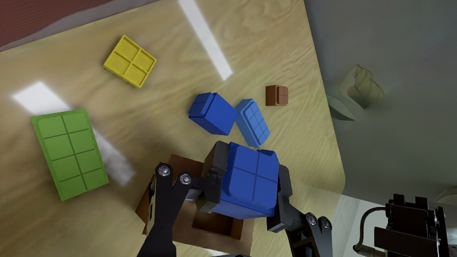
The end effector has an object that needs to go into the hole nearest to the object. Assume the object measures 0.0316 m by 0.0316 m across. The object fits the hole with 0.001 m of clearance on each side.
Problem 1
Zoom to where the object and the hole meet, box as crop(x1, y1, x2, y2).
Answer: crop(130, 107, 280, 257)
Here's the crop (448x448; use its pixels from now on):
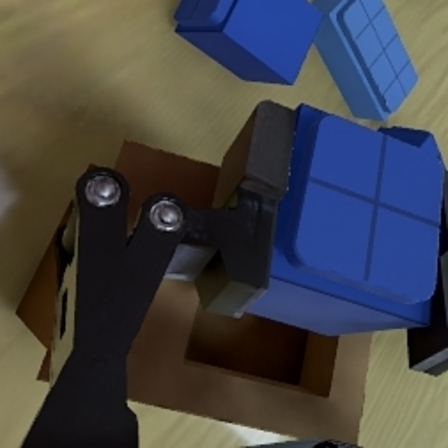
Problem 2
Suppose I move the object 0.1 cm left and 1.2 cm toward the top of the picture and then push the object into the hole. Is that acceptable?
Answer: No. That move goes the wrong way. Swing the object's tail end 8° left and 3° toward the bottom of the picture, pivoting on its leading end. Shift the object 0.1 cm left and 1.2 cm toward the bottom of the picture. Then guide it straight in.
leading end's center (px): (282,245)
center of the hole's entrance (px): (274,300)
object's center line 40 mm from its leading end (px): (367,207)
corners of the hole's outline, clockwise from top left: (223,209), (354,245), (329,398), (181,364)
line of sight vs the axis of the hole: 13°
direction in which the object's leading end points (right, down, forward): [-0.39, 0.43, 0.82]
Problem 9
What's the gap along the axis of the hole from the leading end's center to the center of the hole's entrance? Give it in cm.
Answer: Can't tell exactly from nearly end-on: probably 0 to 1.5 cm. A side view would help.
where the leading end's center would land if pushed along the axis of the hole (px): (278,247)
